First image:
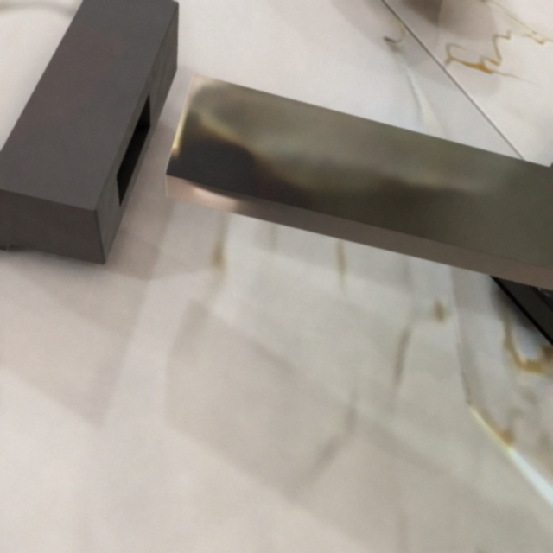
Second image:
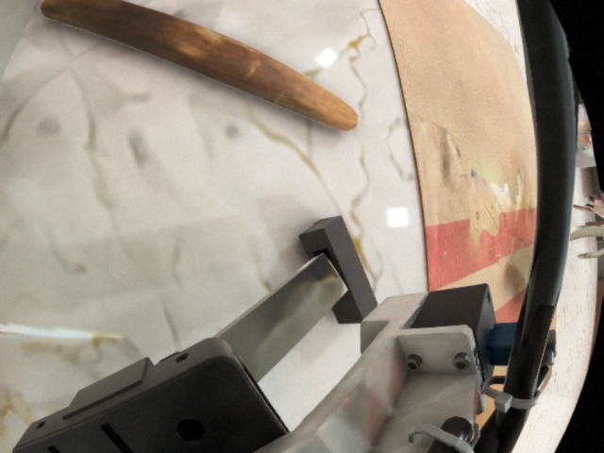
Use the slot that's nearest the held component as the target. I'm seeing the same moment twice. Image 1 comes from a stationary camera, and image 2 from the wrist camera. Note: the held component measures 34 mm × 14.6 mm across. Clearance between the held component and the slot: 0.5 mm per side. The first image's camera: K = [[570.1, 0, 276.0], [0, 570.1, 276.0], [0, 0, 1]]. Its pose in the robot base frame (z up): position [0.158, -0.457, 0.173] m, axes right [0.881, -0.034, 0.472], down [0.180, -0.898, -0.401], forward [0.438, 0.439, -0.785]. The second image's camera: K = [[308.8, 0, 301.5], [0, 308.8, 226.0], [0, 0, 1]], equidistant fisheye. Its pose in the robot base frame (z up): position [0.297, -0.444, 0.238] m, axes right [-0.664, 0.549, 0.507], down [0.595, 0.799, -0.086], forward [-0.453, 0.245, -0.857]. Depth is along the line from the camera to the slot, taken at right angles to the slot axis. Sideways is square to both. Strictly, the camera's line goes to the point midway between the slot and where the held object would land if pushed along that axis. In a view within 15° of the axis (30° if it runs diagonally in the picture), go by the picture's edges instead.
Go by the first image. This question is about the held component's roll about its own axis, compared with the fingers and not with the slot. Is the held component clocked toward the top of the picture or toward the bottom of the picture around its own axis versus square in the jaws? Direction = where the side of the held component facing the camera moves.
Down

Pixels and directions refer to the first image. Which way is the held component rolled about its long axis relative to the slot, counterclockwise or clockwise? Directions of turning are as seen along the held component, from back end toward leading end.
Counterclockwise

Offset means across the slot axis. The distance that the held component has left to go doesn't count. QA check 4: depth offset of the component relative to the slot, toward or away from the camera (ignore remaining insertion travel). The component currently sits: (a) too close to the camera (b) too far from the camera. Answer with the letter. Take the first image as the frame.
a

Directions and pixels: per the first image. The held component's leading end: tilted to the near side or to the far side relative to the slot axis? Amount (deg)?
1.2° to the near side

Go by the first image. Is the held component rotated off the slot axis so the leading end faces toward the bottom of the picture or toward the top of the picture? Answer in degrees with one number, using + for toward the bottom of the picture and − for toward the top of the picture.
-0.5

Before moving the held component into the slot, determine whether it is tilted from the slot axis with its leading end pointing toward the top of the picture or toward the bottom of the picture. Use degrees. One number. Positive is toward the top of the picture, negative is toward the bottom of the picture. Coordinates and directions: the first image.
0.5

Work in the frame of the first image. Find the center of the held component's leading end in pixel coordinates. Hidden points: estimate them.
(179, 135)

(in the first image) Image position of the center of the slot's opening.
(134, 148)

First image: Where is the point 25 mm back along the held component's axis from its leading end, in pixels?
(262, 156)

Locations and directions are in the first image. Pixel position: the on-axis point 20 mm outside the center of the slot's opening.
(198, 164)

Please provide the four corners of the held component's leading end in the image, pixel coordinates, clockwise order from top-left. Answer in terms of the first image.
(193, 72), (192, 102), (165, 197), (164, 173)

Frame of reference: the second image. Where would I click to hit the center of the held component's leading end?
(330, 273)

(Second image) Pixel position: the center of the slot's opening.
(327, 268)

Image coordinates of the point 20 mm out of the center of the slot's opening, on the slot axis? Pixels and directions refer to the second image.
(314, 280)

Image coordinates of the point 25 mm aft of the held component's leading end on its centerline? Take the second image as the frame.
(312, 290)

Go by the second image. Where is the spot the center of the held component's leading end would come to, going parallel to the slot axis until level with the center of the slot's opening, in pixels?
(338, 265)

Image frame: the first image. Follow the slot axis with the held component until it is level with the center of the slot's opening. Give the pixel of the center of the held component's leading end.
(132, 123)
